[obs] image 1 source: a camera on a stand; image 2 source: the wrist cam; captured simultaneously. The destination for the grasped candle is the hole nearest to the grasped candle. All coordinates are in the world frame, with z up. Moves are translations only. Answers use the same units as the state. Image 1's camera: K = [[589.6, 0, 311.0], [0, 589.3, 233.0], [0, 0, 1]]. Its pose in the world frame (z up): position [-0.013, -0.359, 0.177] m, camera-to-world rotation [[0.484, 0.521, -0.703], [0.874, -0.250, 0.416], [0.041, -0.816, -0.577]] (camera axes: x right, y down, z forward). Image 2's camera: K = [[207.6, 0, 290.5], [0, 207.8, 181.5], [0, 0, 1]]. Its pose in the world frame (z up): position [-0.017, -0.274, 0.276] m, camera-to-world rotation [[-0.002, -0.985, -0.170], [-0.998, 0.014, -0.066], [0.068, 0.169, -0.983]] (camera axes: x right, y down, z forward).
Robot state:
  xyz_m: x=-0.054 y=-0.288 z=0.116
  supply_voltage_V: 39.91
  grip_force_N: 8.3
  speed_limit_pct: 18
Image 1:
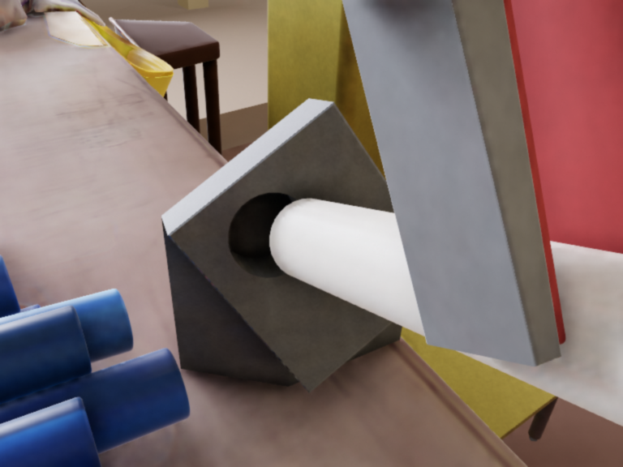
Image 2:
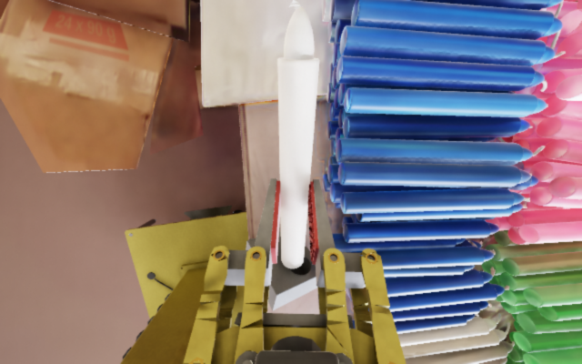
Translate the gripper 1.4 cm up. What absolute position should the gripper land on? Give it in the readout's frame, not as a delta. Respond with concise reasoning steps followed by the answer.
Now at x=-0.054 y=-0.288 z=0.116
Move by x=0.000 y=0.000 z=0.014
x: -0.054 + 0.000 = -0.054
y: -0.288 + 0.000 = -0.288
z: 0.116 + 0.014 = 0.130
Answer: x=-0.054 y=-0.288 z=0.130
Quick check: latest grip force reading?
8.3 N
